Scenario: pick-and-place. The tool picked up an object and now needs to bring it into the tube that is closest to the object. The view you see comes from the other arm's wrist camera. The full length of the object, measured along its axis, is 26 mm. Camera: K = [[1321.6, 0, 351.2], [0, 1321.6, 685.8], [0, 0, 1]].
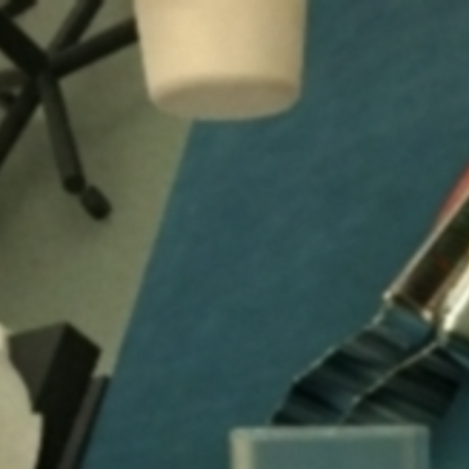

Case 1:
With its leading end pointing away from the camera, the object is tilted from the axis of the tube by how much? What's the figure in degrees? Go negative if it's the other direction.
-1
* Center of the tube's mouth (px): (329, 426)
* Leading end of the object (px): (225, 103)
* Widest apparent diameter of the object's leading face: 152 px
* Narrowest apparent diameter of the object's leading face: 38 px
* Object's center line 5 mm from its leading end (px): (222, 50)
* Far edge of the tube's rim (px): (326, 426)
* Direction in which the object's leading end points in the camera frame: [0.03, 0.98, 0.19]
